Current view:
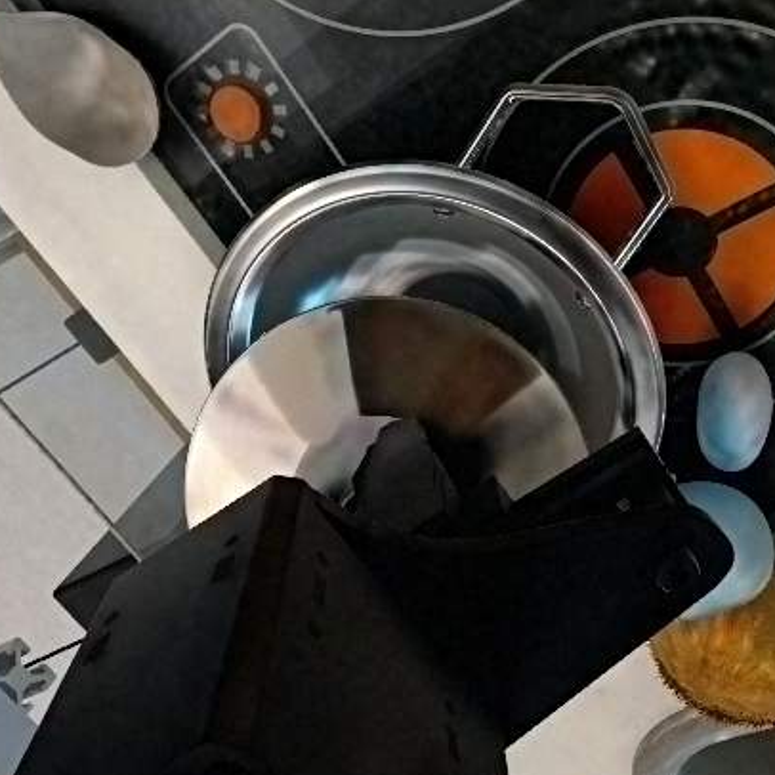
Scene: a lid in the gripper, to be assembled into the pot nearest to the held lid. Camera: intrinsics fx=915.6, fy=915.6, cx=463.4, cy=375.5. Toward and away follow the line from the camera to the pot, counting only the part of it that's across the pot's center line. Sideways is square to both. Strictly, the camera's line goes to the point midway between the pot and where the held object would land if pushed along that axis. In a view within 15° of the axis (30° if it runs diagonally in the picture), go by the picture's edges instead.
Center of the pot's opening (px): x=423, y=395
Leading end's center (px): x=387, y=503
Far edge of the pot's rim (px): x=355, y=528
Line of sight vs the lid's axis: 18°
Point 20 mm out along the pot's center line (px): x=396, y=445
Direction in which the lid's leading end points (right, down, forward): [0.06, -0.14, 0.99]
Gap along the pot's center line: 24.4 mm
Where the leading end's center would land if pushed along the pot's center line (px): x=420, y=437
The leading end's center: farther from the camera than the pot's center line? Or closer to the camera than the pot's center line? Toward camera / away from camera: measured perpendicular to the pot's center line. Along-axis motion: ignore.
Farther
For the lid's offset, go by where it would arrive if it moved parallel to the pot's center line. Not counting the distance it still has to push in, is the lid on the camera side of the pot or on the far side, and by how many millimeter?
On the far side, 10.5 mm.
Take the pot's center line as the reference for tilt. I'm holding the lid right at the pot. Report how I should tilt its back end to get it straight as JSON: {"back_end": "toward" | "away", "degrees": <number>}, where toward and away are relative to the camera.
{"back_end": "away", "degrees": 23}
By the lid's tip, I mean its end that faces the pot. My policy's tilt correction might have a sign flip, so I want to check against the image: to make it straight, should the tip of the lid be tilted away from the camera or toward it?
The tip should be tilted toward the camera.
